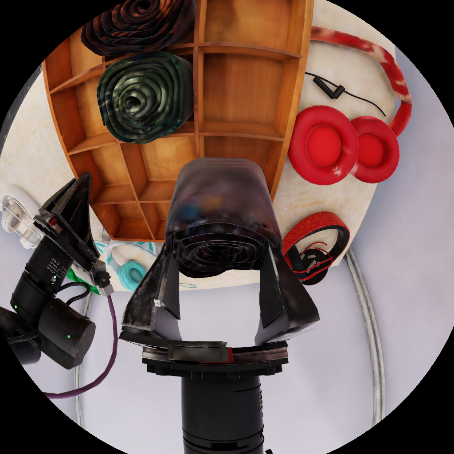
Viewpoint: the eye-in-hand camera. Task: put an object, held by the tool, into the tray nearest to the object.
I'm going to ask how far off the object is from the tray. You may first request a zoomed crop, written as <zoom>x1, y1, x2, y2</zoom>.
<zoom>150, 70, 340, 260</zoom>
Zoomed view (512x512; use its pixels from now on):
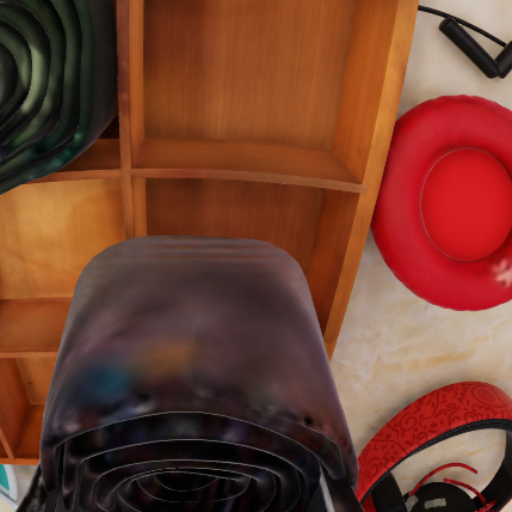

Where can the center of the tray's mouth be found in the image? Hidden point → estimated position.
(239, 276)

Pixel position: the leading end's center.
(190, 331)

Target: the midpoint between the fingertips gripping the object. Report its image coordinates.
(187, 460)

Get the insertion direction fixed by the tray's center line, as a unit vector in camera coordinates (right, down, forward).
[-0.03, -0.76, 0.65]

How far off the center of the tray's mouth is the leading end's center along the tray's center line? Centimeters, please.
2.52 cm

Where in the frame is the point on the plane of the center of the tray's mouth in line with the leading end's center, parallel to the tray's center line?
(190, 293)

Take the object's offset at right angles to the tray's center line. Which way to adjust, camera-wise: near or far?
Near.

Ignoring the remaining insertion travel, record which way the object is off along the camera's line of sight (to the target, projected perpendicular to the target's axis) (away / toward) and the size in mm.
Away, 6.0 mm

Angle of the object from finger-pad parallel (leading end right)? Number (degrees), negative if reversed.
0

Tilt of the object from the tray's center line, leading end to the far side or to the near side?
Near side

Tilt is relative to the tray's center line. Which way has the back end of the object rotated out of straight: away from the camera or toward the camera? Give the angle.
Away from the camera, 5°

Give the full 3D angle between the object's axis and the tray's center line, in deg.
5°
